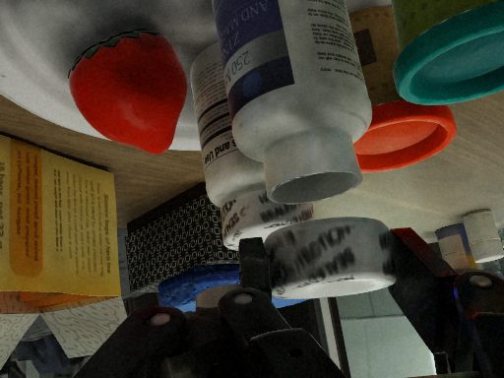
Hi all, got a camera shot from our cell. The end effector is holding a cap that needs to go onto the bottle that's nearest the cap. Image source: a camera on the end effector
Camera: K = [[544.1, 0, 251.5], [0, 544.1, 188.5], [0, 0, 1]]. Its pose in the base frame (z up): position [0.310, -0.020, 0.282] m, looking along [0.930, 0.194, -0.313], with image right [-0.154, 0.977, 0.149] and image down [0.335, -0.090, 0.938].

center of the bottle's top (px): [314, 188]
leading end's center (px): [325, 232]
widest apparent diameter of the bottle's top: 97 px
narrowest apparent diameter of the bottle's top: 29 px
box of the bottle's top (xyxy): [267, 170, 363, 204]
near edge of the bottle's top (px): [311, 173]
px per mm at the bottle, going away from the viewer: 0.9
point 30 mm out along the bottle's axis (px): [333, 282]
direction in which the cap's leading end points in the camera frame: [-0.08, -0.95, 0.31]
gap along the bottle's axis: 14.6 mm
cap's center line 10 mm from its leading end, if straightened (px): [331, 264]
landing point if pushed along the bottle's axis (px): [316, 188]

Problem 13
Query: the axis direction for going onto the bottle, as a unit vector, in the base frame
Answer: [0.00, 0.00, -1.00]

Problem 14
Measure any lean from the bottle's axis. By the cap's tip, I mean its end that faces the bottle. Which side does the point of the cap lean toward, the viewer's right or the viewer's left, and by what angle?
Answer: The viewer's right, 4°

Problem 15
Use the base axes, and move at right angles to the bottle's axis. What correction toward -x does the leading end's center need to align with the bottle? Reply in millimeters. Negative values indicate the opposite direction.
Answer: -0.4

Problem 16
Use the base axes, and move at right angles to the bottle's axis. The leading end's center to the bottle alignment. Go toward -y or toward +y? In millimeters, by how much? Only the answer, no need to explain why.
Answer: 0.4 mm -y

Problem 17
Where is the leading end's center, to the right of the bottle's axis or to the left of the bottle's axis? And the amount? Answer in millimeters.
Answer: 0.5 mm right
